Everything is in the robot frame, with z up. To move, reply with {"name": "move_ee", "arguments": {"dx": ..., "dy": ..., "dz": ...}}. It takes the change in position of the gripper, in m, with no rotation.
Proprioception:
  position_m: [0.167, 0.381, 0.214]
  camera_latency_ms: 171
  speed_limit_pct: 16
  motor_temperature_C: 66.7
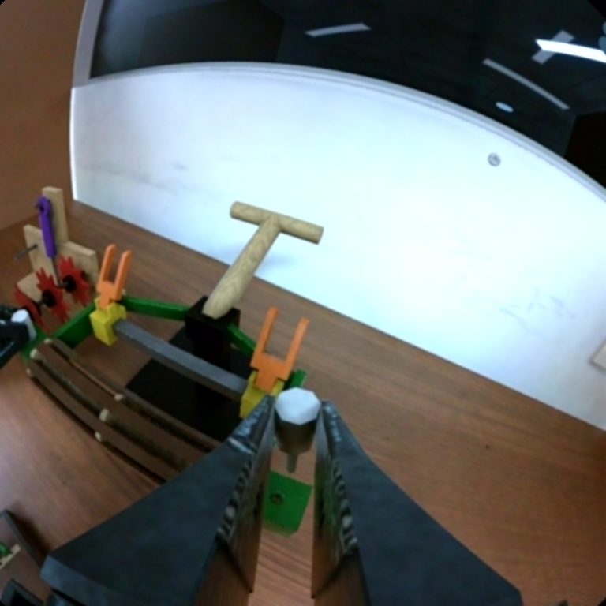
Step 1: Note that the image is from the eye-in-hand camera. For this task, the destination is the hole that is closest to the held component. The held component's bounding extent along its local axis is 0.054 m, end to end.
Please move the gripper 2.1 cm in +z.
{"name": "move_ee", "arguments": {"dx": 0.000, "dy": 0.000, "dz": 0.021}}
